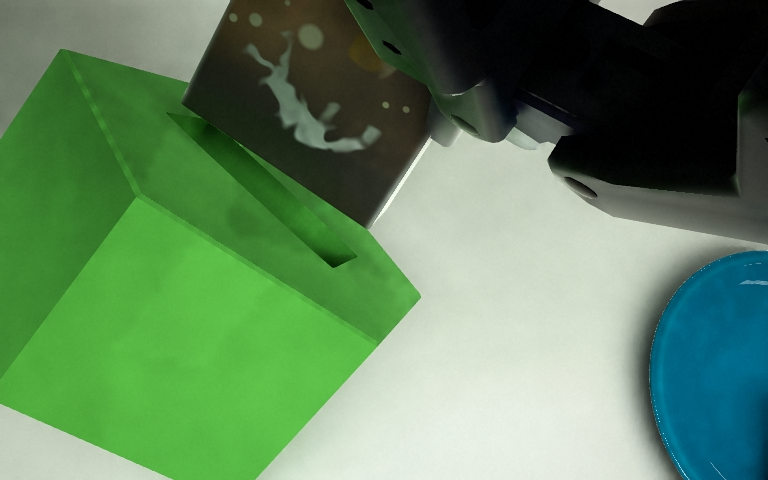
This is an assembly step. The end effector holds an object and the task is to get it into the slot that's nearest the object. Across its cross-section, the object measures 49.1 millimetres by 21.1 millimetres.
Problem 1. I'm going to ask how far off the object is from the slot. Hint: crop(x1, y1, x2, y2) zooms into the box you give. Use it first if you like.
crop(90, 0, 440, 350)
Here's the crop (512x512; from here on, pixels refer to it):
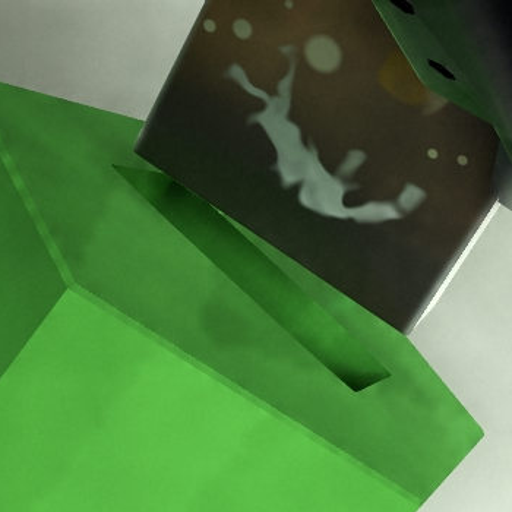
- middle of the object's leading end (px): [289, 235]
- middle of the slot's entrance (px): [258, 274]
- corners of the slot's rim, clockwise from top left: [106, 163], [179, 175], [394, 374], [353, 393]
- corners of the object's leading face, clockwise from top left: [128, 150], [188, 145], [431, 310], [406, 338]
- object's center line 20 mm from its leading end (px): [354, 124]
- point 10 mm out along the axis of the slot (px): [297, 226]
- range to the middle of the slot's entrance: 15.1 cm
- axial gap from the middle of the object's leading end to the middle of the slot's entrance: 8.2 mm
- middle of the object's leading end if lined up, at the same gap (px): [290, 235]
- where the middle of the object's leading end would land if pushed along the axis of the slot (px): [258, 274]
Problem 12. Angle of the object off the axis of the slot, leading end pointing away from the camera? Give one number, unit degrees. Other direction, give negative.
4
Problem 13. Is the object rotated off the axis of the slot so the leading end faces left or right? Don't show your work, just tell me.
right
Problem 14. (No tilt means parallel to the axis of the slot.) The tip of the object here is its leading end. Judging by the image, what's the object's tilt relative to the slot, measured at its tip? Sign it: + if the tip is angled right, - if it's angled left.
8°
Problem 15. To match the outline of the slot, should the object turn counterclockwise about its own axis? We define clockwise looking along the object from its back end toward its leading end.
no
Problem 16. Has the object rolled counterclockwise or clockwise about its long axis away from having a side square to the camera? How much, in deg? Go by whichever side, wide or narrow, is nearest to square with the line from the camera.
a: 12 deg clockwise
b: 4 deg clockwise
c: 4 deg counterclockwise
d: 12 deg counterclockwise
a
